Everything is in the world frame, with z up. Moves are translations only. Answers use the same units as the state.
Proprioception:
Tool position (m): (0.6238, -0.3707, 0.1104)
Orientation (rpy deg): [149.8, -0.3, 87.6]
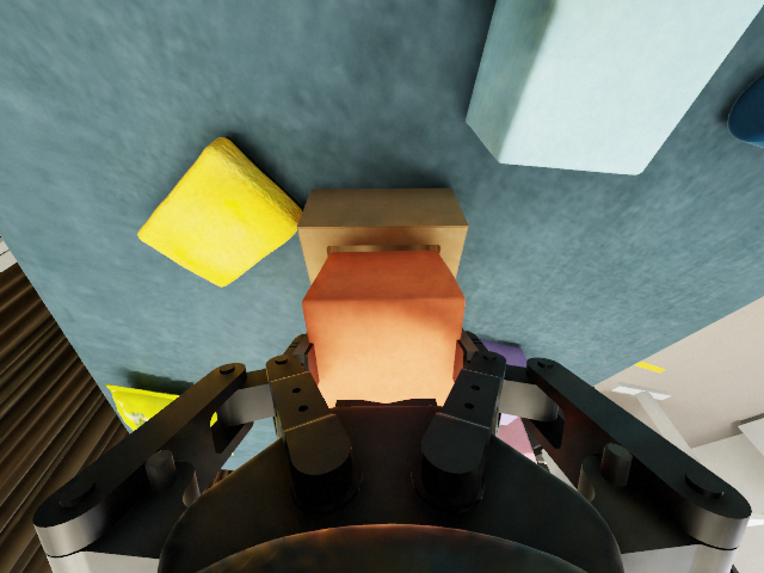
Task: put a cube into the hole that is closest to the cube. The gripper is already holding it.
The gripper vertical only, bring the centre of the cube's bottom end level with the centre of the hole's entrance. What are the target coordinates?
(0.6238, -0.3707, 0.0982)
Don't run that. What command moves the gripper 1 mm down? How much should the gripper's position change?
(0.0000, 0.0000, -0.0010)
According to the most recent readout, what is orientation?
[149.8, -0.3, 87.6]
